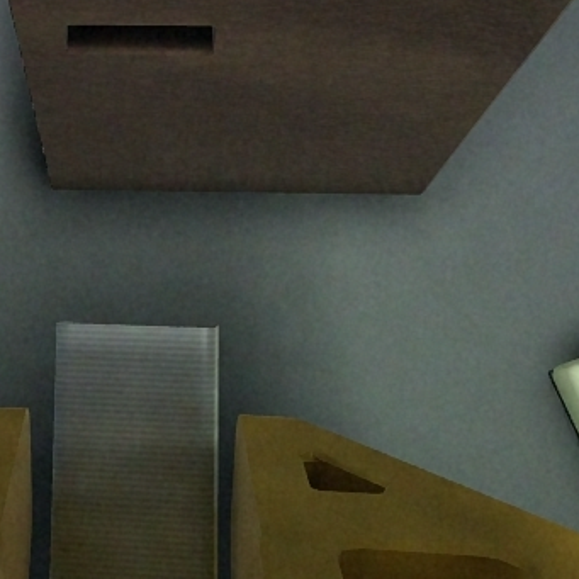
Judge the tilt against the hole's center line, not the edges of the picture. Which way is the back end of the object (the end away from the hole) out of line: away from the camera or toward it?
Away from the camera
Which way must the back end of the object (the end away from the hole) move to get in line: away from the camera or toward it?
Toward it
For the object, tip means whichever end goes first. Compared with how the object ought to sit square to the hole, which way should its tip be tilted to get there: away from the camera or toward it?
Away from the camera
